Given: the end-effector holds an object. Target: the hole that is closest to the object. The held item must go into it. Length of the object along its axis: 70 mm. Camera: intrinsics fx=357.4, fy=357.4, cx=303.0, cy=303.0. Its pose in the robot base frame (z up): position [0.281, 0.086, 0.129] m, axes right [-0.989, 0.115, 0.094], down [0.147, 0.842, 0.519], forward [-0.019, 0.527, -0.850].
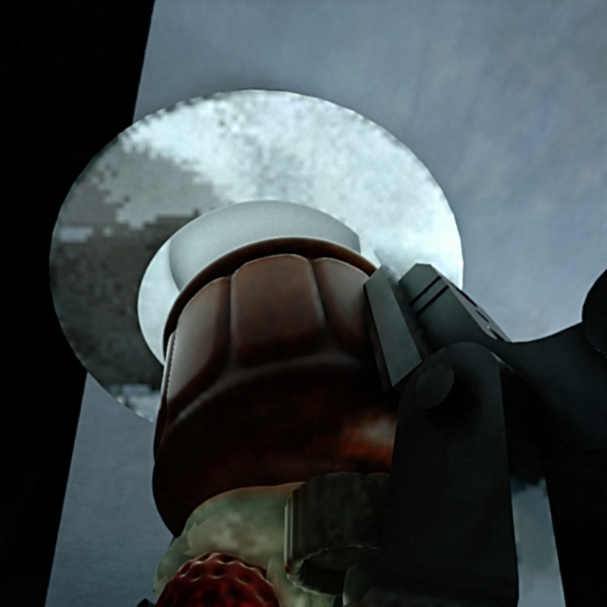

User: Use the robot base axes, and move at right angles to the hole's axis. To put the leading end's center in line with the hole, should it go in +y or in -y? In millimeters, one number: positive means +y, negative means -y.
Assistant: -6.5

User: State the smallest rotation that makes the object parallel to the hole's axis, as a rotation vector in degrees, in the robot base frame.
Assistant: [1, 2, 0]

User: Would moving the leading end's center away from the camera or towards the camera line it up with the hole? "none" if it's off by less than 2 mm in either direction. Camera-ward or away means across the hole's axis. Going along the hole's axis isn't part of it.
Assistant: Towards

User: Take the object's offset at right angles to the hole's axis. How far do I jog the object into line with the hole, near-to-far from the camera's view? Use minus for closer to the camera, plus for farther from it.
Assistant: -6.0 mm

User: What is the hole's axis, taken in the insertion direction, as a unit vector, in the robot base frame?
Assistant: [0.00, 0.00, -1.00]

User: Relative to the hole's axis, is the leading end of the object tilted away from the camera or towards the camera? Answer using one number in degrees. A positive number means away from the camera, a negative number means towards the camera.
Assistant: -0.8

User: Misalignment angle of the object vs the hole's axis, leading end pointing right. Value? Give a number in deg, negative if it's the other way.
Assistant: -2.1

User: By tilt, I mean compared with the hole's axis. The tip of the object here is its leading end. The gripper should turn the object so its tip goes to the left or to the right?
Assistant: So the tip goes to the right.

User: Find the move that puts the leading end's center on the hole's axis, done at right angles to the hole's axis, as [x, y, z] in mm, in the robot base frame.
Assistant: [4.2, -6.5, 0.0]
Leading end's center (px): [287, 341]
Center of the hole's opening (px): [268, 320]
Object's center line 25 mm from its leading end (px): [298, 412]
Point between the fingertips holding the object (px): [315, 392]
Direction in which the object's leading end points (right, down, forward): [-0.13, -0.53, 0.84]
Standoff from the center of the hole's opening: 2.2 mm
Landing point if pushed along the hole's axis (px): [287, 336]
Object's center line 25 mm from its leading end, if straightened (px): [294, 412]
